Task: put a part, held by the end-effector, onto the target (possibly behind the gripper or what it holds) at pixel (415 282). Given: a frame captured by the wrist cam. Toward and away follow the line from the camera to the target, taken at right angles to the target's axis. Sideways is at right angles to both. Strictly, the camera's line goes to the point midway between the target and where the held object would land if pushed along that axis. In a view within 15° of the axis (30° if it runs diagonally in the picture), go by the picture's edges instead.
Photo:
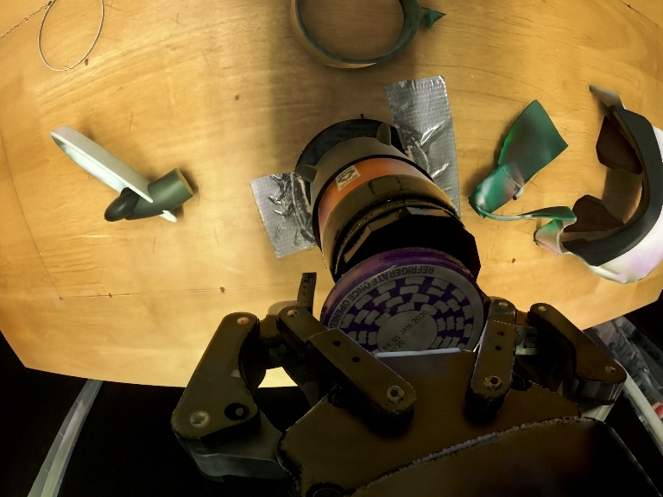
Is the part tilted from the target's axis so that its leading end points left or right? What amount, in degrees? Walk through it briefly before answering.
Leading end at [403, 323]
10 mm back along its center line: [408, 339]
If it were straight, that would be at [409, 340]
The difference has a component of 0.2 px left
At about 2.66 px/mm, that's 0.2 / 2.66 = 0.1 mm
Its rear end leans asin(0.1 / 10) = 1° that way, so its leading end points right
Final answer: 1° right
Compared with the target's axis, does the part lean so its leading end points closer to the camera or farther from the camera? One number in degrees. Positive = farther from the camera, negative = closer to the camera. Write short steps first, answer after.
If it were straight, the part would be seen about 45° from end-on
It's seen about 39° from end-on
Its rear end leans 45 - 39 = 6° closer to the camera, so its leading end points farther from the camera
Final answer: 6
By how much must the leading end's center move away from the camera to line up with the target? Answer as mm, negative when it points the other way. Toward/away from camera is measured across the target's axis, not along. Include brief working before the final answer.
Leading end at [403, 323], target at [415, 282]
Gap along the axis ≈ 9.0 mm
Pushed straight on, it lands at [397, 309]
Its miss has a component of 17.5 px farther from the camera
Scale that way ≈ 1.82 px/mm
Offset = 17.5 / 1.82 = 9.6 mm
Final answer: -9.6
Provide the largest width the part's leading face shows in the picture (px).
164
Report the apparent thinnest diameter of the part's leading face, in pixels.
128
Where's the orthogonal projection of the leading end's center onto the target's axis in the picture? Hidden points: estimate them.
[422, 295]
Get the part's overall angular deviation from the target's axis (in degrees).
6
